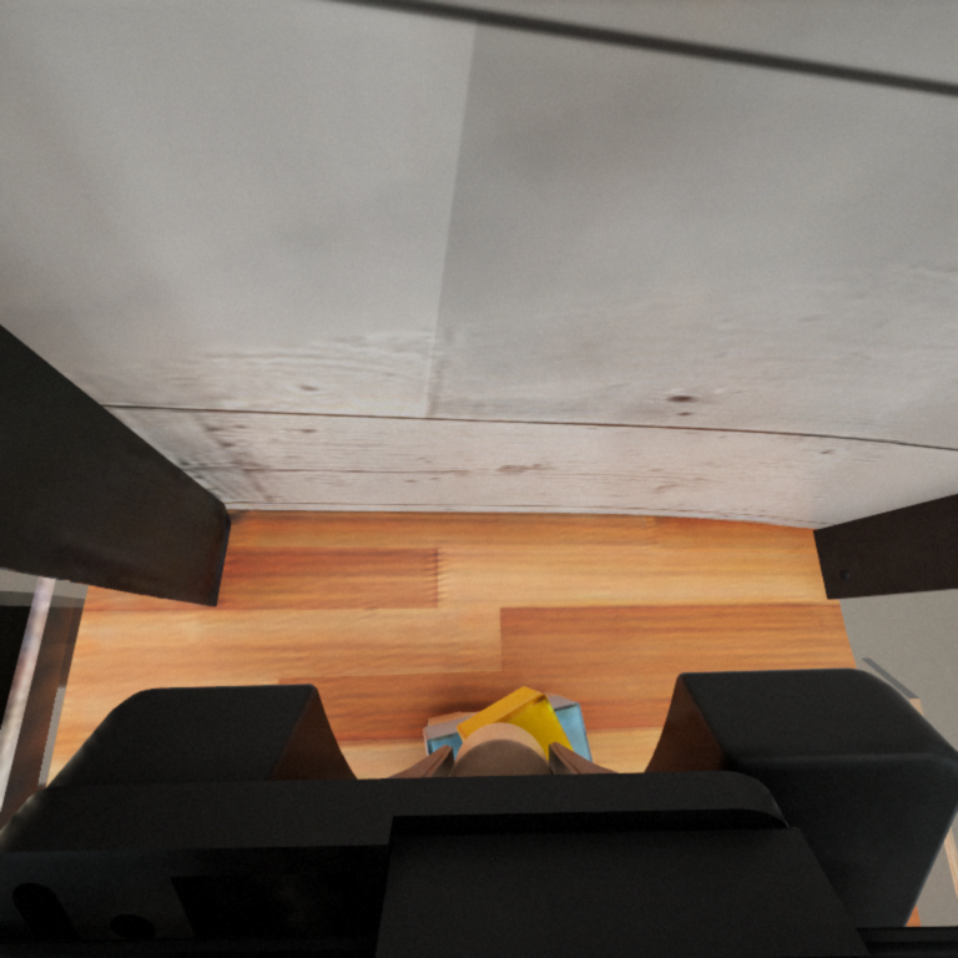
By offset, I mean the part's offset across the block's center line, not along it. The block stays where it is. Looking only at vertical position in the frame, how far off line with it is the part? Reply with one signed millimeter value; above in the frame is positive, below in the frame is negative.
-2.6 mm

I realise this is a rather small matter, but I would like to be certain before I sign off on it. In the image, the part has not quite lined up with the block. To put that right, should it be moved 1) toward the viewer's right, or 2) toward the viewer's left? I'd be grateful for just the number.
1

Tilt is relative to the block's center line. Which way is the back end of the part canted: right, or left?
It's canted left.

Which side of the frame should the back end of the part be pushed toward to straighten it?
Right
